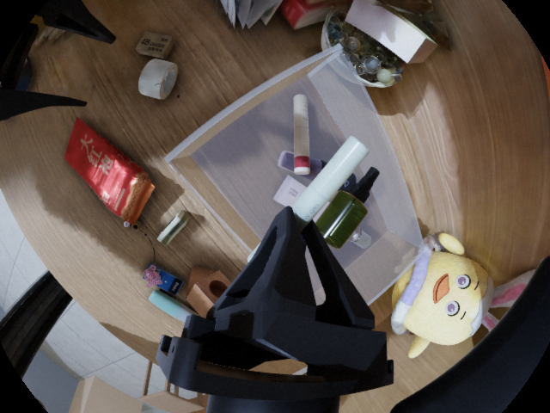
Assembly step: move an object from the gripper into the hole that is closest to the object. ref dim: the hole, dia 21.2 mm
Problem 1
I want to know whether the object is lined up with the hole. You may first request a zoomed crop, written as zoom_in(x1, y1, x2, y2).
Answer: zoom_in(170, 230, 300, 360)
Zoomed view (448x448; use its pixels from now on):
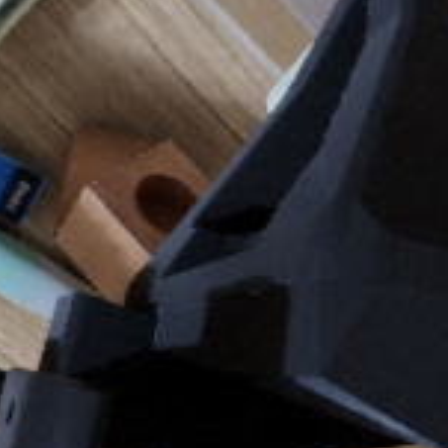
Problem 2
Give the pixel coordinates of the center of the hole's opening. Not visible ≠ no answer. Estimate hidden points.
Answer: [169, 204]
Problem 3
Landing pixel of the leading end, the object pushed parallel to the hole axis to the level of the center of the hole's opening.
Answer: [181, 255]
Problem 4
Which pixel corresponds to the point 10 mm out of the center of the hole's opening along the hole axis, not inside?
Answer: [184, 185]
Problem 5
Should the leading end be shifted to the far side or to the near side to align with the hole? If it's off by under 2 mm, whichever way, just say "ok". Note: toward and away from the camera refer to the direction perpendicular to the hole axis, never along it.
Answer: Far side
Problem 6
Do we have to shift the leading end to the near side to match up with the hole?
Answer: No
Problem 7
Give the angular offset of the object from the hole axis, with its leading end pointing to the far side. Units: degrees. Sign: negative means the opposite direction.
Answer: 5
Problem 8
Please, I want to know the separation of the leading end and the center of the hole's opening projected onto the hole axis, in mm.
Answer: 60.5
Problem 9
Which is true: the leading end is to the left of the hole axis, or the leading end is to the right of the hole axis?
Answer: Right
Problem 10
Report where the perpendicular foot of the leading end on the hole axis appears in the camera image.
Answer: [277, 62]
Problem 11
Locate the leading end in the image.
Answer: [297, 116]
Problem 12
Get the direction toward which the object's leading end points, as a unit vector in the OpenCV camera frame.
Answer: [-0.56, 0.71, 0.42]
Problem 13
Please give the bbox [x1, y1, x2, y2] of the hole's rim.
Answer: [134, 174, 203, 236]
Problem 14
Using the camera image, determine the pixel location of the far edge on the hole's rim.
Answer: [186, 185]
